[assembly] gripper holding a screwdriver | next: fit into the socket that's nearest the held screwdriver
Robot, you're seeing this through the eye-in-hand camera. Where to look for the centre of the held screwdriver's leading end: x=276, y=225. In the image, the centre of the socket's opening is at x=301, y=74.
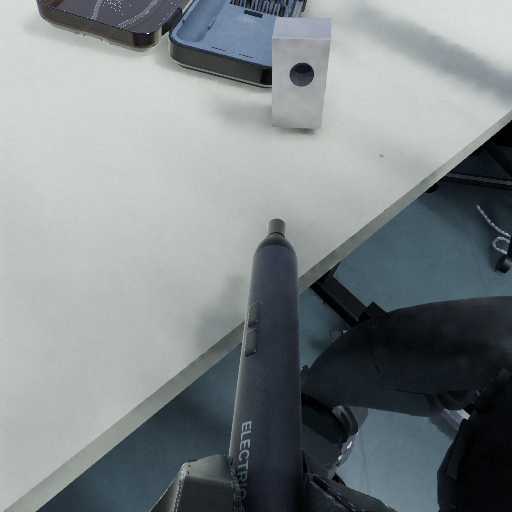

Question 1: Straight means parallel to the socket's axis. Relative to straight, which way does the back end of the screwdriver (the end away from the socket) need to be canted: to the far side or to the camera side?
Far side

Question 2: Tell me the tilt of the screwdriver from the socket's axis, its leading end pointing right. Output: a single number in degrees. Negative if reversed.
-2

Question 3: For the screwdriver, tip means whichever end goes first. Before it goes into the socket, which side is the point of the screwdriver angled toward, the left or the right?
It's angled toward the left.

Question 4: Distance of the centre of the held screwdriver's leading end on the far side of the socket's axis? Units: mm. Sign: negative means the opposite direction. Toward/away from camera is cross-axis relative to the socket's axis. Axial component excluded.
7.7

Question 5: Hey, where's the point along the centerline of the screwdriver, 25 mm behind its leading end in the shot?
x=274, y=264

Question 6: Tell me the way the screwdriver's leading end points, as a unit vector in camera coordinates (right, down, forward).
[0.07, -0.60, 0.80]

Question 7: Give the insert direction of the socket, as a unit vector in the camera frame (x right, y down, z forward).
[0.11, -0.78, 0.62]
